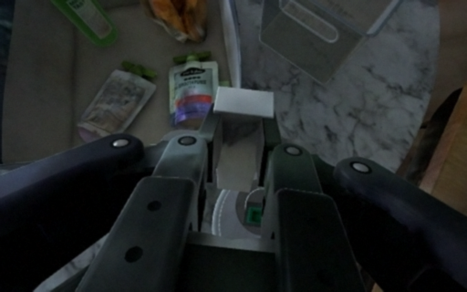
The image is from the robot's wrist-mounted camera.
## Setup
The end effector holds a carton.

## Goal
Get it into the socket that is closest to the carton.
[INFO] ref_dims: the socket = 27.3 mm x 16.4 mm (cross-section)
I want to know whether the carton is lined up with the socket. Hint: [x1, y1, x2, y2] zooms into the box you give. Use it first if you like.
[150, 90, 310, 250]
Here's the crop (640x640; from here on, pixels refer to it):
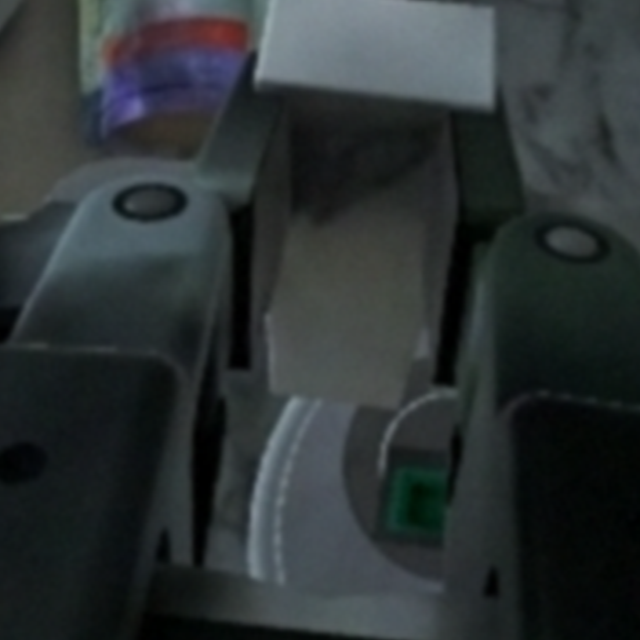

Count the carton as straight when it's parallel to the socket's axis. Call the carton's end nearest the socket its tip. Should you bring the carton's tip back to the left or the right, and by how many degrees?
The right, 19°

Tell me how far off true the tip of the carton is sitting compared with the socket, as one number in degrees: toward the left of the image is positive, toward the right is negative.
19°

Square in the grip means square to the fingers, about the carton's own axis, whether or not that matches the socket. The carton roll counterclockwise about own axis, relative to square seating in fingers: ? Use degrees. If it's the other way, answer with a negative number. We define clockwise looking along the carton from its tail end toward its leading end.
-1
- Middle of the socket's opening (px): [441, 503]
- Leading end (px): [338, 367]
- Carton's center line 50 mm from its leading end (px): [352, 247]
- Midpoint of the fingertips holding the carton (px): [368, 131]
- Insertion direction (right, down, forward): [0.29, 0.52, 0.80]
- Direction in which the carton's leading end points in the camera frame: [-0.04, 0.53, 0.85]
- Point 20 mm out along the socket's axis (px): [428, 486]

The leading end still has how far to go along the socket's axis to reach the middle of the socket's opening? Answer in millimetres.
Unclear at this size: about 100 to 128 mm. A closer look would help.
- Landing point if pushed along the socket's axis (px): [440, 503]
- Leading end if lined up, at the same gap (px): [340, 368]
